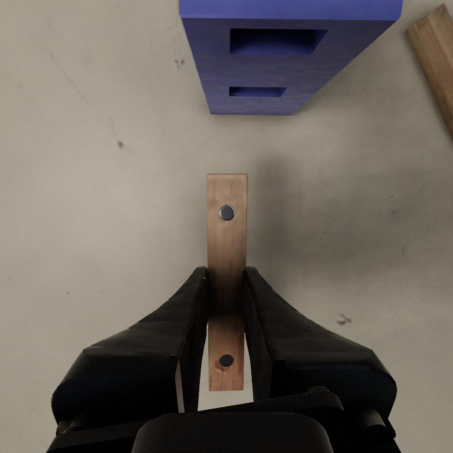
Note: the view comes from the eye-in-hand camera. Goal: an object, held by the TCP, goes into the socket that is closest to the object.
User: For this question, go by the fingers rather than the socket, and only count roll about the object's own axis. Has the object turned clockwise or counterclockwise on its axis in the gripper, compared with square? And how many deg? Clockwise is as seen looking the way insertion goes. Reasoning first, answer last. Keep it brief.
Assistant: Across its leading end, its midline runs from (206, 174) to (246, 174)
Square in the fingers, that would run from (206, 174) to (246, 173)
So it's rolled about 2° clockwise
Final answer: 2° clockwise
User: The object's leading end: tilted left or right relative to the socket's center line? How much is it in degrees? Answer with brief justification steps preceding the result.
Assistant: Leading end at (226, 174)
50 mm back along its center line: (227, 279)
If it were straight, that would be at (225, 277)
The difference has a component of 1.9 px right
At about 2.05 px/mm, that's 1.9 / 2.05 = 0.9 mm
Its tail end leans asin(0.9 / 50) = 1° that way, so its leading end points left
Final answer: 1° left
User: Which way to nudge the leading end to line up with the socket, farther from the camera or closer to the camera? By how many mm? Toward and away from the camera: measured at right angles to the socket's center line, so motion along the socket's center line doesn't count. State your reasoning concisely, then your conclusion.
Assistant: Leading end at (226, 174), socket at (256, 92)
Gap along the axis ≈ 34.3 mm
Pushed straight in, it lands at (228, 89)
Its miss has a component of 2.9 px closer to the camera
Scale that way ≈ 0.77 px/mm
Offset = 2.9 / 0.77 = 3.8 mm
Final answer: 3.8 mm farther
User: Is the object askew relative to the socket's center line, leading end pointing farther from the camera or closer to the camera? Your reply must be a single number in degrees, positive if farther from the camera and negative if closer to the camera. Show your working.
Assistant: Leading end at (226, 174)
50 mm back along its center line: (227, 279)
If it were straight, that would be at (225, 277)
The difference has a component of 2.0 px closer to the camera
At about 0.9 px/mm, that's 2.0 / 0.9 = 2.2 mm
Its tail end leans asin(2.2 / 50) = 3° that way, so its leading end points farther from the camera
Final answer: 3
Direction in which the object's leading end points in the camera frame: [0.00, -0.98, -0.18]
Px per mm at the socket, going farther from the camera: 0.8
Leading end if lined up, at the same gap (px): (253, 174)
